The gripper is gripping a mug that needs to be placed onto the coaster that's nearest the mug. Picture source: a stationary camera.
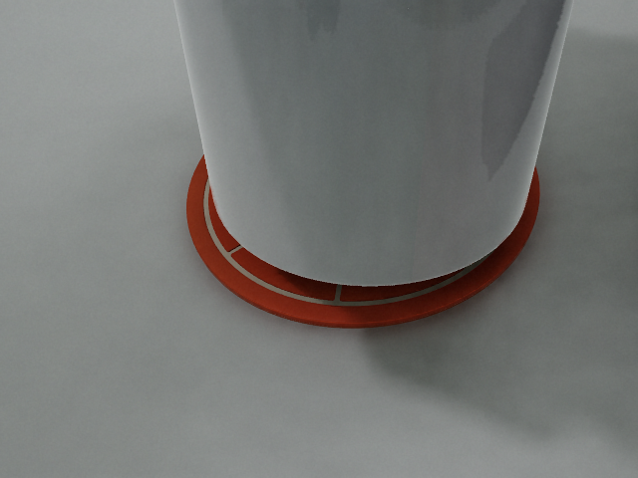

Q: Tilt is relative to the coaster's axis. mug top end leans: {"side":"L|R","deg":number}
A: {"side":"R","deg":4}
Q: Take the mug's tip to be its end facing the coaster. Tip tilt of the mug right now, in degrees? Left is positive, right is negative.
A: +4°
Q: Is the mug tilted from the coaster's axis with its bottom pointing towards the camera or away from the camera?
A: Towards
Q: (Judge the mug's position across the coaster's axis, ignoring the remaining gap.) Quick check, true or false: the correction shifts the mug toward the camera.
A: False
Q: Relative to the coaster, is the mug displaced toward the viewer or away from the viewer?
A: Toward the viewer
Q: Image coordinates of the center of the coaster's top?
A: (357, 177)
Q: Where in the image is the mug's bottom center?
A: (366, 184)
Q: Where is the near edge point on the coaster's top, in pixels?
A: (367, 323)
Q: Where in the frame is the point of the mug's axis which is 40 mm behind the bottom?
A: (369, 33)
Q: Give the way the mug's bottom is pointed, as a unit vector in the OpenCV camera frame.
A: [0.04, 0.76, 0.64]
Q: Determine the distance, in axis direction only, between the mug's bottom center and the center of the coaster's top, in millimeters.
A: 10.0 mm
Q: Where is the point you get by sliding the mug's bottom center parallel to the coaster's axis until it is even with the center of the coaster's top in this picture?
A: (368, 211)
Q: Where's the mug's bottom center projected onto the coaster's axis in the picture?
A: (355, 150)
